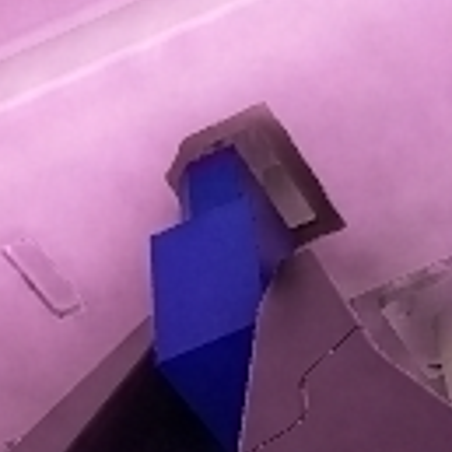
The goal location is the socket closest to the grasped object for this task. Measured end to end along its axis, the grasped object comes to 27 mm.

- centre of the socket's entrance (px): [249, 190]
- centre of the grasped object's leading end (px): [232, 201]
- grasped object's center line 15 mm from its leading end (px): [244, 306]
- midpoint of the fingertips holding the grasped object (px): [258, 301]
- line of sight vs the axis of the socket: 47 degrees
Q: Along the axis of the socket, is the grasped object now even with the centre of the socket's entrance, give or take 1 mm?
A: yes
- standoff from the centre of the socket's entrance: 0.7 mm
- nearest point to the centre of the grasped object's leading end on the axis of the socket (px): [250, 195]
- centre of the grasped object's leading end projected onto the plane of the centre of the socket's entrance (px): [231, 196]
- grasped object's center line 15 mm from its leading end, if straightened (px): [243, 306]
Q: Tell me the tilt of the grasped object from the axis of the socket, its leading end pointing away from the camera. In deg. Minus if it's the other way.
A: 0
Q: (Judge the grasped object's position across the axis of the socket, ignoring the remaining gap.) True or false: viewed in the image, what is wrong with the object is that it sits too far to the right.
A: False
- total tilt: 0 degrees
